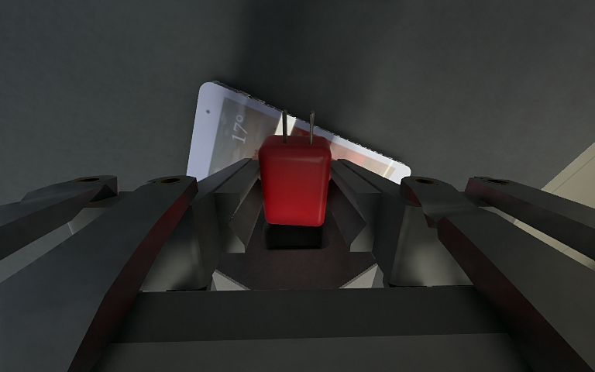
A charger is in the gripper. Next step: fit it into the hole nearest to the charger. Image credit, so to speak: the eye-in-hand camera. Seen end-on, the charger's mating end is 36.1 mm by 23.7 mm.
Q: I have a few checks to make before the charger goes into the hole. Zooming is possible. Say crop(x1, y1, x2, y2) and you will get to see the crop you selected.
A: crop(140, 40, 400, 300)
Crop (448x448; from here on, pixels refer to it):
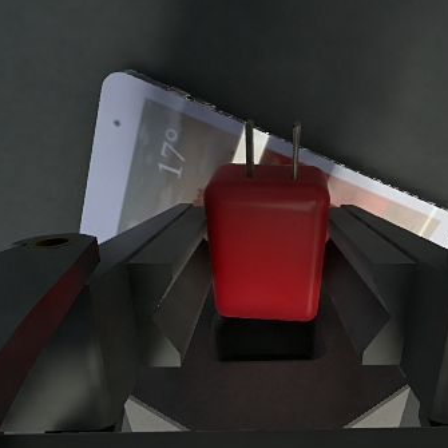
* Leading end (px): (267, 301)
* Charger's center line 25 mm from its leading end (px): (267, 245)
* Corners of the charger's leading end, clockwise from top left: (228, 281), (311, 285), (313, 324), (217, 319)
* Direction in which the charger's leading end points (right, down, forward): [0.00, 0.83, 0.56]
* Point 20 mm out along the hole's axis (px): (265, 282)
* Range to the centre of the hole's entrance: 11.3 cm
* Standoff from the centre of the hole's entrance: 3.8 mm
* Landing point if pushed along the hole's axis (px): (267, 309)
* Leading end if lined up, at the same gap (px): (266, 323)
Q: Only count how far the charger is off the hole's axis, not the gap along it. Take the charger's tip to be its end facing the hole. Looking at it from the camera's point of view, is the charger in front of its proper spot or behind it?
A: behind
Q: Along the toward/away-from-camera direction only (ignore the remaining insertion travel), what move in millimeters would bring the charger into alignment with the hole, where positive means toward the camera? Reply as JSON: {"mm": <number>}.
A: {"mm": 12.3}
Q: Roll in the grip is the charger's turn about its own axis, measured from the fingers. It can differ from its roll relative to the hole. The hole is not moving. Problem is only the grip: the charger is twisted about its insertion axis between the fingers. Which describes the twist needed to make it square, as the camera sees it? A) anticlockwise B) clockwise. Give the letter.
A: A
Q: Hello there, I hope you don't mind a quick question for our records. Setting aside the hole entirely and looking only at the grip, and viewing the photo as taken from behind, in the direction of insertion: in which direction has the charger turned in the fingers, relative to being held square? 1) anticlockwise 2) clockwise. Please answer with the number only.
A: 2
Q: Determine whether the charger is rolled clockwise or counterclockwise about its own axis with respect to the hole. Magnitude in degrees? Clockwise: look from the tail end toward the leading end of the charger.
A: Clockwise, 6.4 degrees
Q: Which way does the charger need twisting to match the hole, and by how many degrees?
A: Counterclockwise, 6.4°
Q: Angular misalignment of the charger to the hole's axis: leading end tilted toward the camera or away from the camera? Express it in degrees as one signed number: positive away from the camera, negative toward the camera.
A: 6.6
